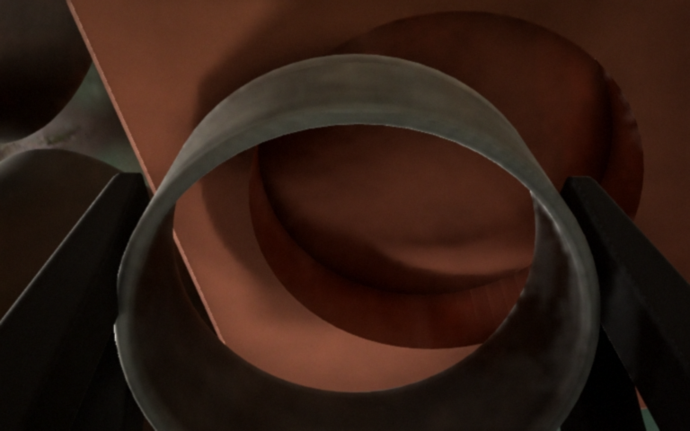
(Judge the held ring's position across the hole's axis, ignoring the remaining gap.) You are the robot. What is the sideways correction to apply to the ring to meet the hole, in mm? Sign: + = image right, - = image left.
+14.5 mm

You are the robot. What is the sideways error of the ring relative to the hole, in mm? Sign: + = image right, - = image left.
-14.5 mm

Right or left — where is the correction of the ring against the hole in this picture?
Right

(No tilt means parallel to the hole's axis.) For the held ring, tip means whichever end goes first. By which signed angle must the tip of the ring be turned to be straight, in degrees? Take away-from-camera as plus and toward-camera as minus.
-8°
